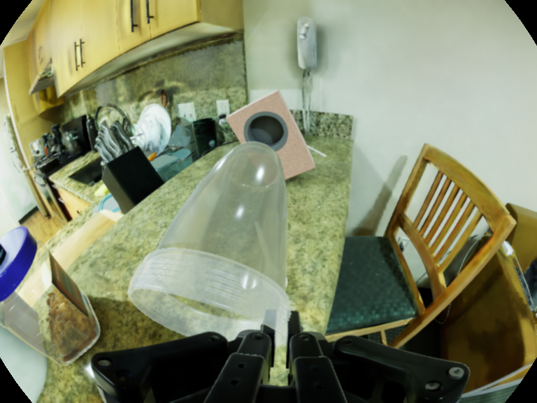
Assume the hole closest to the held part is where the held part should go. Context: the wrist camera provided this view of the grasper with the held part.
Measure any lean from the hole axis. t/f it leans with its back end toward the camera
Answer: false

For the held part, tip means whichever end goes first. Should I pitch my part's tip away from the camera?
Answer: Yes.

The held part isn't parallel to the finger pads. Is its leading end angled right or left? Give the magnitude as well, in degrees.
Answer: 3 degrees right

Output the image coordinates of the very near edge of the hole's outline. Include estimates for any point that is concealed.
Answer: (271, 116)

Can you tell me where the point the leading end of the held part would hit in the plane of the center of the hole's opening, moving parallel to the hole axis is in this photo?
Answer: (269, 122)

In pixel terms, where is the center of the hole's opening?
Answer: (265, 133)

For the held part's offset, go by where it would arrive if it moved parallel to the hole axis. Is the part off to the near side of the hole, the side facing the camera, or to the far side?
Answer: near

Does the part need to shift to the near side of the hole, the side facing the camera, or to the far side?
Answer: far

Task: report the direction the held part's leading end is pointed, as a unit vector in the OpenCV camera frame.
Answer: [0.12, -0.63, 0.77]
